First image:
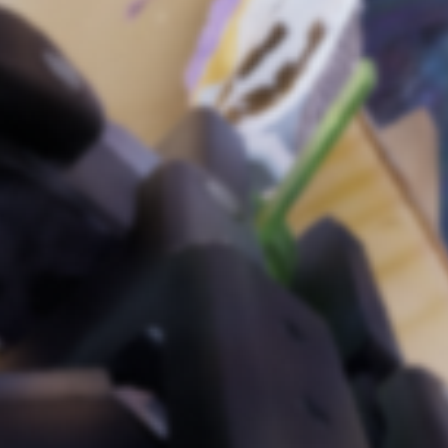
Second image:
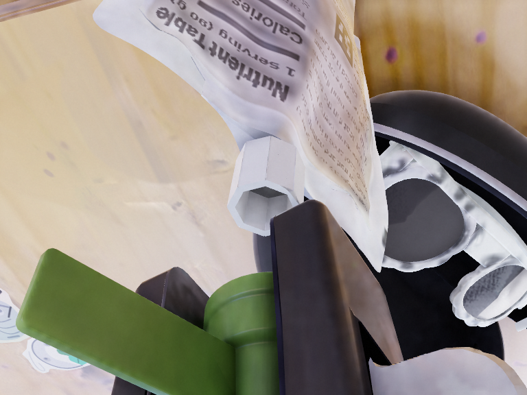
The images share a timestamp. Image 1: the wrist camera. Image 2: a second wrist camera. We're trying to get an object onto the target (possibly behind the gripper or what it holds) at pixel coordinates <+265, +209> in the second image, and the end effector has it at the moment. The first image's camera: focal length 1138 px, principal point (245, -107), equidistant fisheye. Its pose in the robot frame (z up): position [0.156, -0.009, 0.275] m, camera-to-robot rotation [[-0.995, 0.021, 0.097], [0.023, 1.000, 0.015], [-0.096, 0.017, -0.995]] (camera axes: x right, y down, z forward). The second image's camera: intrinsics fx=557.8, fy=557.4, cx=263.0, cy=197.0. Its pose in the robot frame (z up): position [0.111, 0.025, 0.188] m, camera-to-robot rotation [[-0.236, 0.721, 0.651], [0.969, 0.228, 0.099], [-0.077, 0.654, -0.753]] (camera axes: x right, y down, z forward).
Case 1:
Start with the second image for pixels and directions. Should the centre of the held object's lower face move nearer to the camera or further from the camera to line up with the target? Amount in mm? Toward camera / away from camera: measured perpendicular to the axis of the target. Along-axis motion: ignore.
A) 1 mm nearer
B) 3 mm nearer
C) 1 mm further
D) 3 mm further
A
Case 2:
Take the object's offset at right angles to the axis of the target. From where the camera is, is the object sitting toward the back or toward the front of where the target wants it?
back
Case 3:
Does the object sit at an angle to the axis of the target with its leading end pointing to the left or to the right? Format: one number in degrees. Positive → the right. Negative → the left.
-4.4
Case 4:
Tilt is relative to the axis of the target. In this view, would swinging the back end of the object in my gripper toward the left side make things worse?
No
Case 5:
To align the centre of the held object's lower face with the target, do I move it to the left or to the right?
Left
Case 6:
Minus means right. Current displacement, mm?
-2 mm
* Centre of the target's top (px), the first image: (246, 190)
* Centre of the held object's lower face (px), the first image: (224, 251)
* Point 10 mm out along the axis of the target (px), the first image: (238, 211)
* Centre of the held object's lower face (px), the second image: (269, 311)
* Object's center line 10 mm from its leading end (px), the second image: (270, 376)
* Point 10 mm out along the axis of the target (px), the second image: (260, 253)
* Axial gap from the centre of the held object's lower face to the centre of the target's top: 20 mm
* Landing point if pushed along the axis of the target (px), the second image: (278, 216)
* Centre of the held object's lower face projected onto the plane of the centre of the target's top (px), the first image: (240, 207)
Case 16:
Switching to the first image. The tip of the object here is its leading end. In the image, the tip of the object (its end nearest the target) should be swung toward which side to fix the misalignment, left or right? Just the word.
right
